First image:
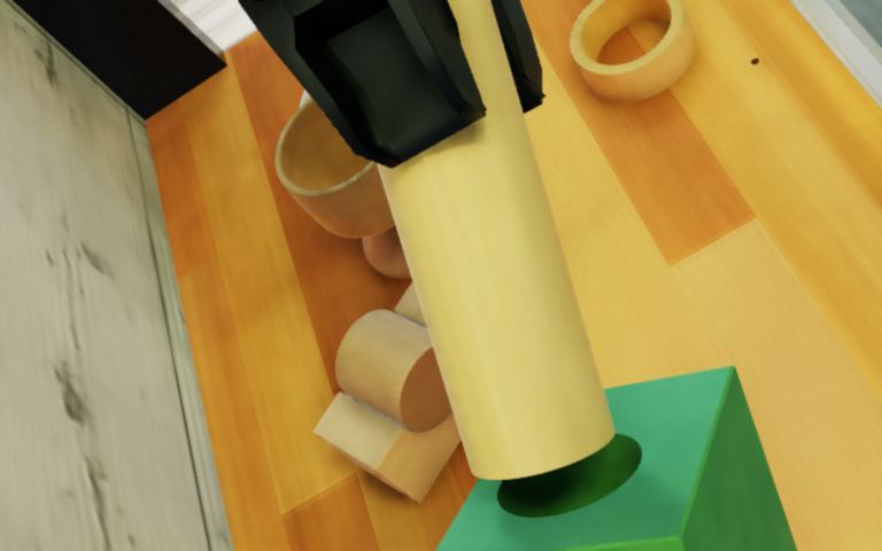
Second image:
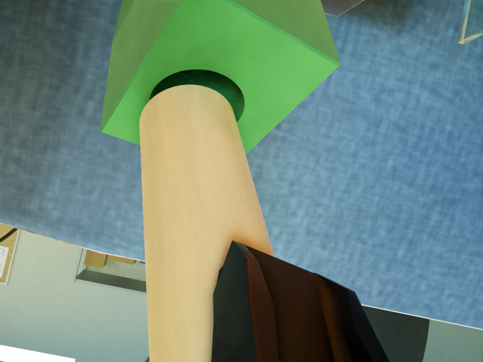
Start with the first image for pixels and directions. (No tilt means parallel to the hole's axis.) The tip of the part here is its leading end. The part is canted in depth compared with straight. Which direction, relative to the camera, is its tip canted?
Toward the camera

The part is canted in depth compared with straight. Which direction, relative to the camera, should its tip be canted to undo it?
Away from the camera

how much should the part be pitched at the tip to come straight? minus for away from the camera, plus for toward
-9°

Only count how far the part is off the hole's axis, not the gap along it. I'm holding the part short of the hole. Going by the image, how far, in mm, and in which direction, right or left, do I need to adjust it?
3.1 mm, right

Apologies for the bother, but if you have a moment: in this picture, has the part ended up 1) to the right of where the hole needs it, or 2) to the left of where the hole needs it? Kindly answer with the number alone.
2

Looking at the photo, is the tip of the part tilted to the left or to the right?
To the left.

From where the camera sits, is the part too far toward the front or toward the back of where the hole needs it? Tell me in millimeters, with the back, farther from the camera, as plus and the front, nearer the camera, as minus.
-0.9 mm

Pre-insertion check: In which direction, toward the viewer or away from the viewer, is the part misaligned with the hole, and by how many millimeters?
Toward the viewer, 0.9 mm
